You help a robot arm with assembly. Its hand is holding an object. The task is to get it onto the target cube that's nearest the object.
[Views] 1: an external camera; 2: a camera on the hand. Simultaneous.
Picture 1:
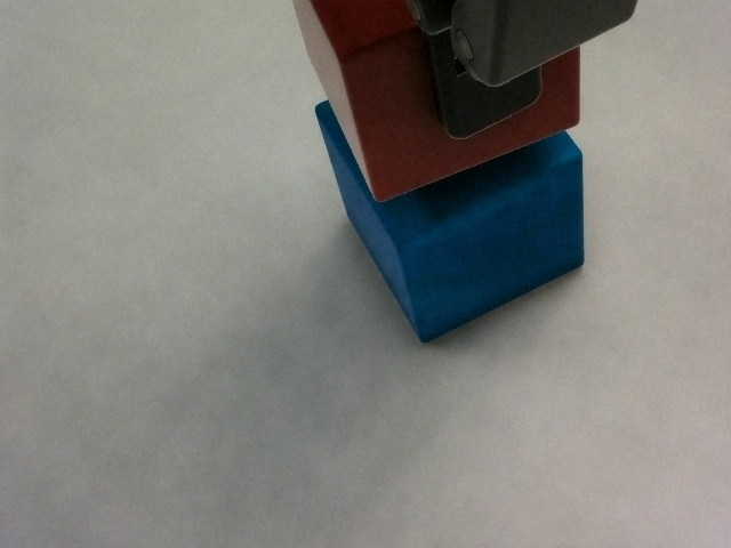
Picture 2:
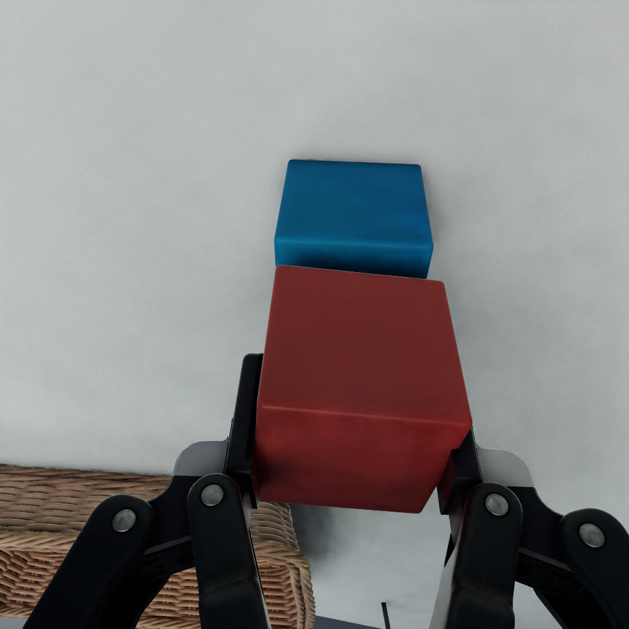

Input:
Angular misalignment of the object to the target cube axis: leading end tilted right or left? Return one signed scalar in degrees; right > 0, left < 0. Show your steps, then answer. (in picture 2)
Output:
Leading end at (348, 327)
30 mm back along its center line: (349, 405)
If it were straight, that would be at (347, 405)
The difference has a component of 2.2 px right
At about 3.54 px/mm, that's 2.2 / 3.54 = 0.6 mm
Its rear end leans asin(0.6 / 30) = 1° that way, so its leading end points left
Answer: -1
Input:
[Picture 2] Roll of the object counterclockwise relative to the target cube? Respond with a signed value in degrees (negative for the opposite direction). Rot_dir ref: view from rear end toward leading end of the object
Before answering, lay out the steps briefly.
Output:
Across its leading end, its midline runs from (272, 320) to (424, 335)
Matched to the target cube, that would run from (272, 325) to (425, 330)
So it's rolled about 5° clockwise
Answer: -5
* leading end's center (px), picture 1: (438, 89)
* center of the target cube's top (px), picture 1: (443, 127)
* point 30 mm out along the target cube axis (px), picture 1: (428, 42)
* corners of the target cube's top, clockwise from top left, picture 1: (311, 103), (484, 22), (585, 152), (396, 245)
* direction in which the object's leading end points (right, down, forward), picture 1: [0.15, 0.51, 0.84]
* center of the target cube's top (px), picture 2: (349, 299)
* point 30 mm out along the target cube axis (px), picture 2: (347, 369)
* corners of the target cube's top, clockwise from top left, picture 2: (272, 238), (435, 245), (411, 350), (279, 343)
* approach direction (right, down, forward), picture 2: [0.06, -0.72, 0.69]
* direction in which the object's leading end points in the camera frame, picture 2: [0.04, -0.72, 0.70]
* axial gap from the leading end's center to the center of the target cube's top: 13.5 mm
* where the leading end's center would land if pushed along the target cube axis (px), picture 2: (349, 298)
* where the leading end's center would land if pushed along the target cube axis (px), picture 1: (445, 126)
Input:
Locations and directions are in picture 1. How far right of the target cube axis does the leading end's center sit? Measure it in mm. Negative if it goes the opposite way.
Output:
0.6
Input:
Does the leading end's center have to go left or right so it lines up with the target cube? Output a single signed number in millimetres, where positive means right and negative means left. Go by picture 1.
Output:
-0.6
